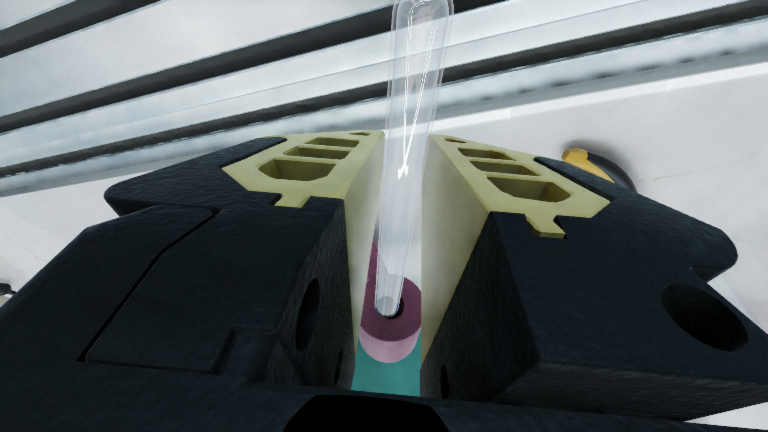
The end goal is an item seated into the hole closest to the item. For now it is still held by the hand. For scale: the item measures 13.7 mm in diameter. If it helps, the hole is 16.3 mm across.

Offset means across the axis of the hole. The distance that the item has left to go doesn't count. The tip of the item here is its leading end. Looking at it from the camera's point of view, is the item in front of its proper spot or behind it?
front
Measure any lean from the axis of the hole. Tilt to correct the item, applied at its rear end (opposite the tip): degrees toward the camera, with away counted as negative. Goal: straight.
2.2°
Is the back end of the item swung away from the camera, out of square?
Yes
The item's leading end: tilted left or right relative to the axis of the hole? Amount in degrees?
Left, 1.5°
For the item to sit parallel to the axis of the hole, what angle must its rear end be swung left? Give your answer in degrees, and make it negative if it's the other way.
1.5
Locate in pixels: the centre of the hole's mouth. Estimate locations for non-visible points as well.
[390, 304]
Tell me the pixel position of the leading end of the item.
[386, 305]
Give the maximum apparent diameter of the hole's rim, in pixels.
28 px
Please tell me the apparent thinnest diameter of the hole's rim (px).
27 px
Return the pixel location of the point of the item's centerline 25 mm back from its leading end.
[389, 284]
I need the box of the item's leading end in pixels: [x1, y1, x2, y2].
[374, 294, 398, 317]
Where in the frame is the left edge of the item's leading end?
[374, 304]
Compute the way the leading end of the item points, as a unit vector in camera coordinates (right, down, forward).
[-0.05, 0.67, 0.74]
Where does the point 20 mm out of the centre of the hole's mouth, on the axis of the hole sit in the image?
[391, 289]
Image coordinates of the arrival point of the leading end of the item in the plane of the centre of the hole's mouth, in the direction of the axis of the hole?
[386, 307]
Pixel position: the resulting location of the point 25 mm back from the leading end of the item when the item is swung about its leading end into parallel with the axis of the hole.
[387, 285]
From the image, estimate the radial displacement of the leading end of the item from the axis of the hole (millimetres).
2.6 mm
